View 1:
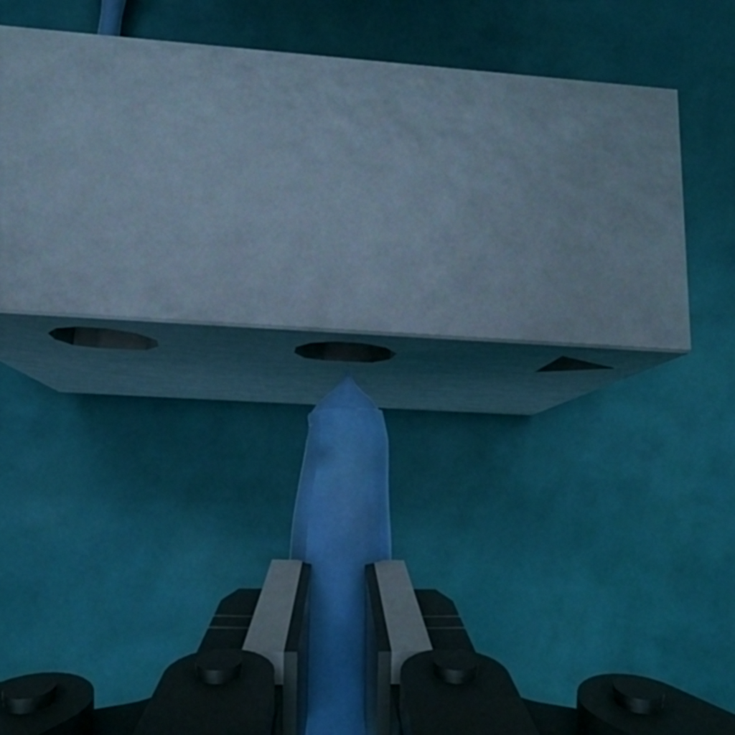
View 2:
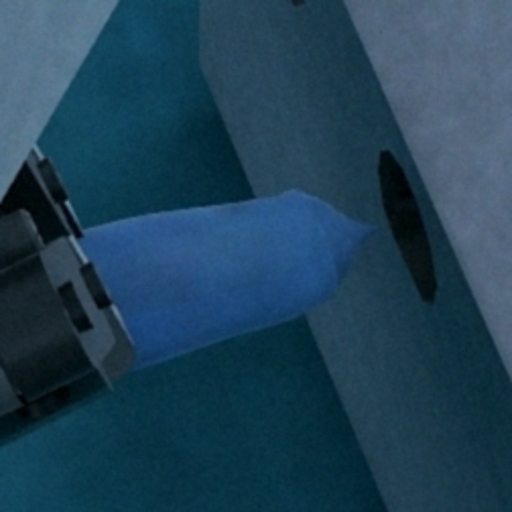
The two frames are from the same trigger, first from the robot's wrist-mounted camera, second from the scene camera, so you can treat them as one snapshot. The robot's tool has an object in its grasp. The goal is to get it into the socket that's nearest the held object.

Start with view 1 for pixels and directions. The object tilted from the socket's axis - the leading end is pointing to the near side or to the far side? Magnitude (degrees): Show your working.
If it were straight, the object would be seen about 79° from end-on
It's seen about 76° from end-on
Its back end leans 79 - 76 = 3° to the near side, so its leading end points to the far side
=> 3° to the far side

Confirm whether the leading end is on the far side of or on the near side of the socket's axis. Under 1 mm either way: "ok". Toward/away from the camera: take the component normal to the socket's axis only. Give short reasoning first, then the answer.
View 1: leading end at (348, 368), socket at (345, 353)
View 2: leading end at (381, 226), socket at (407, 228)
Let g be the gap along the axis, d the offset away from view 1's camera, and s the offset to the right in view 1
s ≈ 0.6 mm
In view 1 it looks 2.8 mm out along the axis: 0.98 g + 0.21 d = 2.8
In view 2 it looks -1.0 mm across the axis (down is positive): 0.55 d + 0.84 s = -1.0
Solving: g = 3.4 mm, d = -2.7 mm
=> near side

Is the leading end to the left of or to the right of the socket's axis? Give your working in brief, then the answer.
Leading end at (348, 368), socket at (345, 353)
Gap along the axis ≈ 3.5 mm
Pushed straight in, it lands at (348, 350)
Its miss has a component of 3.5 px right
Scale that way ≈ 5.41 px/mm
Offset = 3.5 / 5.41 = 0.6 mm
=> right
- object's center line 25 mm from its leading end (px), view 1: (342, 507)
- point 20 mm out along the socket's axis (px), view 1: (340, 460)
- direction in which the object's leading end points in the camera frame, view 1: [0.04, -0.97, 0.25]
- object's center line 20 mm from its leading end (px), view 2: (217, 271)
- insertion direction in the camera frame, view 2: [0.94, -0.28, 0.21]
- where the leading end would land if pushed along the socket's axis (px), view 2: (409, 218)

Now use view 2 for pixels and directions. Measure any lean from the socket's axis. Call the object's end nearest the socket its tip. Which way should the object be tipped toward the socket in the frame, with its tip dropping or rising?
rising

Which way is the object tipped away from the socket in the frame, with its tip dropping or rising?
dropping
